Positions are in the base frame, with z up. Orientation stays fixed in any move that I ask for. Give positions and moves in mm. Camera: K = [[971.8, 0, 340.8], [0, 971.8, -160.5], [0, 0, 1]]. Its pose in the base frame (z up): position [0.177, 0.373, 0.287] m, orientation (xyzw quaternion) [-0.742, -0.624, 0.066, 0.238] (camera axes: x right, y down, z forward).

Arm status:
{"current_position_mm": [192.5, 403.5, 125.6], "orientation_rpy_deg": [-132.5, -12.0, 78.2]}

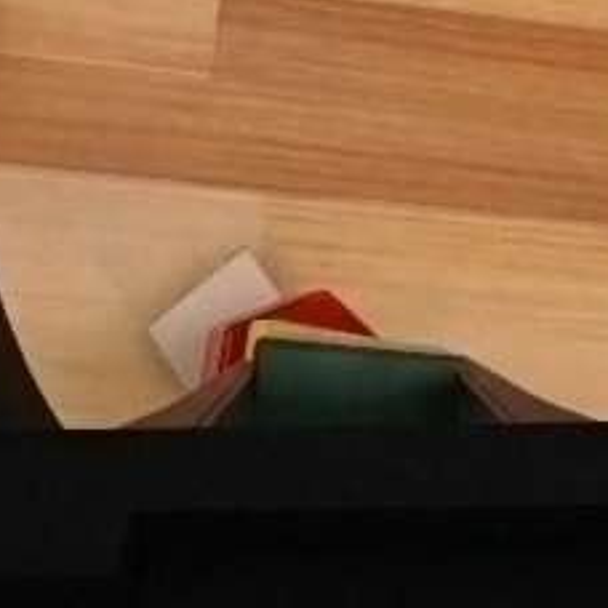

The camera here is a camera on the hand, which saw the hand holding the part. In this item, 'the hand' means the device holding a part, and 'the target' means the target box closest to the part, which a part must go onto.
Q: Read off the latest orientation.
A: [-132.5, -12.0, 78.2]
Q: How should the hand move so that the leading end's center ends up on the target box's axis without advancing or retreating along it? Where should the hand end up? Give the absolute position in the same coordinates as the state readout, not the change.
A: [192.4, 403.7, 125.6]
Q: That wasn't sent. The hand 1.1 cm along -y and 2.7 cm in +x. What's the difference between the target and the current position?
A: [27.0, -11.0, 0.0]
